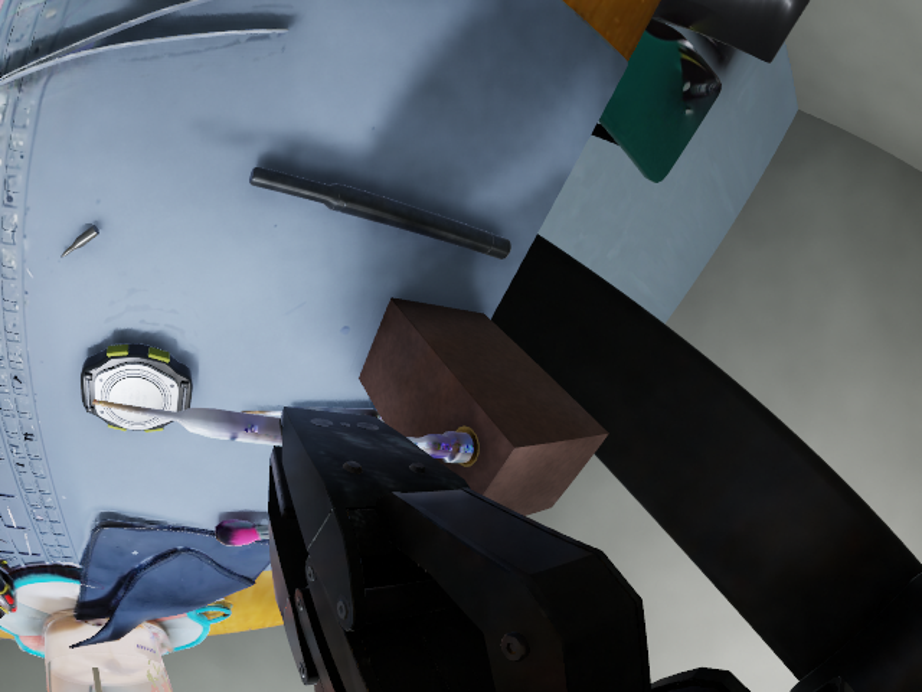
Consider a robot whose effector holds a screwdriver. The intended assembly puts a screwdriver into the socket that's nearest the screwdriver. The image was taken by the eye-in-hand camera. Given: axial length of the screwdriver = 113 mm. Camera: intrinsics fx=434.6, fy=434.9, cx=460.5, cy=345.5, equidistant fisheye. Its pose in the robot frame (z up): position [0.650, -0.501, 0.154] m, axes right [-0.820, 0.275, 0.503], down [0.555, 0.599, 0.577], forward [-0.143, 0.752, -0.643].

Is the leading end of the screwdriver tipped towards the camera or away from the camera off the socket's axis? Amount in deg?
towards, 1°
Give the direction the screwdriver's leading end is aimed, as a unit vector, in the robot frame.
[-0.62, 0.78, 0.11]
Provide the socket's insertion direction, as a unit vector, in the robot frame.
[-0.67, 0.75, 0.00]
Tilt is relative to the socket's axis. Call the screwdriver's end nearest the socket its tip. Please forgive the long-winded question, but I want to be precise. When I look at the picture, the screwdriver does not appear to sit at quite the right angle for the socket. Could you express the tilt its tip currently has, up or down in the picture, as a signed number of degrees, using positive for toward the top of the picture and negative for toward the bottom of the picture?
-7°
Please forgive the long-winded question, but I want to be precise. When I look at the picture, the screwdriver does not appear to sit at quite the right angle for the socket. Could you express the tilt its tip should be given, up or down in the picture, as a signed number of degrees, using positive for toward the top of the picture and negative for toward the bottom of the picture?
+7°
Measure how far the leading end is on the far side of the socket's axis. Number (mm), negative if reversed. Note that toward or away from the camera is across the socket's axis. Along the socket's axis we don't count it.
-2
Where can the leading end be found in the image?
x=463, y=447
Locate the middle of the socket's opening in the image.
x=464, y=446
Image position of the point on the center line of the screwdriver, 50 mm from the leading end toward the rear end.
x=323, y=437
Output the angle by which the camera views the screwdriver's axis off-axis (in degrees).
50°
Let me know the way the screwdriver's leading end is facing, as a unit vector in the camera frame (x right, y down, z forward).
[0.77, 0.18, 0.61]
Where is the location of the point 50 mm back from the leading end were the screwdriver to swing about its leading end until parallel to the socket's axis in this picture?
x=325, y=458
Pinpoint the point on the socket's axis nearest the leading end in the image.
x=459, y=447
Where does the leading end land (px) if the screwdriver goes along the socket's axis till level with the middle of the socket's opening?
x=468, y=447
